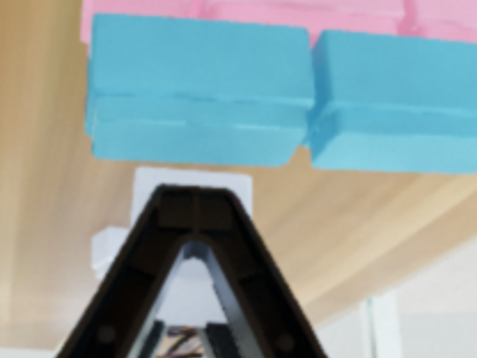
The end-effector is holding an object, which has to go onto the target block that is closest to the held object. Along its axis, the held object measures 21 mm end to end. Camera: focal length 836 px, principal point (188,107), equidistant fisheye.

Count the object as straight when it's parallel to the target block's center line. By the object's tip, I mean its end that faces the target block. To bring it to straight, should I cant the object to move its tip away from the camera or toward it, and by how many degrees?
Tip toward the camera, 14°

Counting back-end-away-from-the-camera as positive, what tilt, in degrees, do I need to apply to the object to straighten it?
14 degrees

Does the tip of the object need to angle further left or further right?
Further left

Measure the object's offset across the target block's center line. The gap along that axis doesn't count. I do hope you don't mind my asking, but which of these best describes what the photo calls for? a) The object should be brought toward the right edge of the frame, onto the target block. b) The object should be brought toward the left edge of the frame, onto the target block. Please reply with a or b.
a

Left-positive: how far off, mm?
1.7 mm

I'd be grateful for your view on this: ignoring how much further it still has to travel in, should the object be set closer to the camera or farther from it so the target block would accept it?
closer

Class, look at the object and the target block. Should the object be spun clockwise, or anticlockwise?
clockwise
